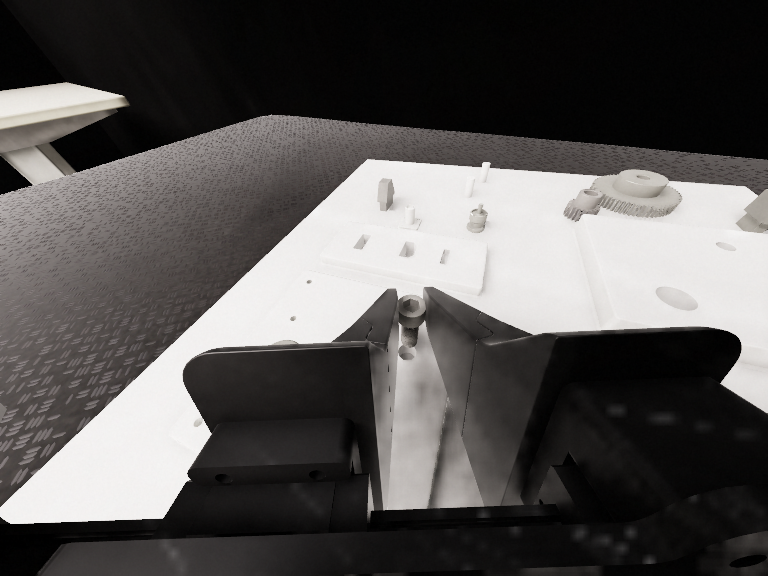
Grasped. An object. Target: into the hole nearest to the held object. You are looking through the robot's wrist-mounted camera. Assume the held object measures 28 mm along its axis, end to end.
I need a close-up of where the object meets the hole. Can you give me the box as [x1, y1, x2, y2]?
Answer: [350, 280, 450, 380]
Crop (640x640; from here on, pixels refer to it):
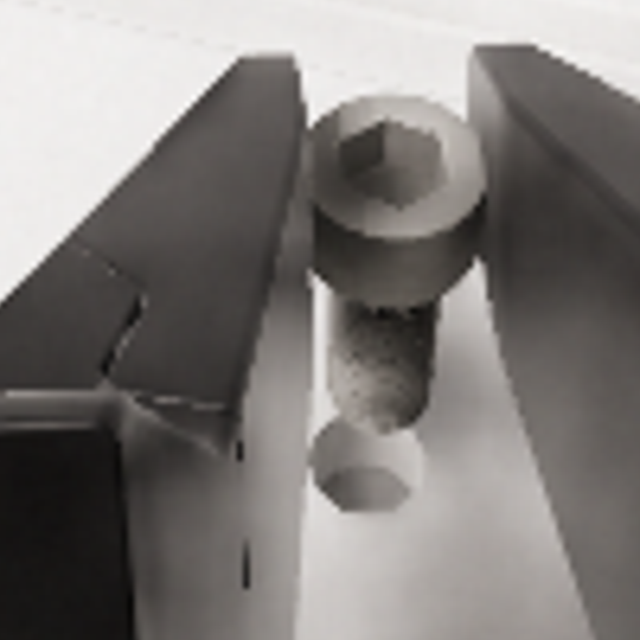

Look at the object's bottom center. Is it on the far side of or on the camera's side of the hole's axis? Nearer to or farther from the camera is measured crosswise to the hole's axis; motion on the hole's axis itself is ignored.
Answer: Far side

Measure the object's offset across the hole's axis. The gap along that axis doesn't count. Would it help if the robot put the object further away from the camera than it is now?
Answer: No
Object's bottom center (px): (378, 388)
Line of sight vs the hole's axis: 28°
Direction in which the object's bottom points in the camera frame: [0.04, 0.69, 0.72]
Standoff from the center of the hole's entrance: 4.1 mm
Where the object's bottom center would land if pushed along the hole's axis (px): (377, 414)
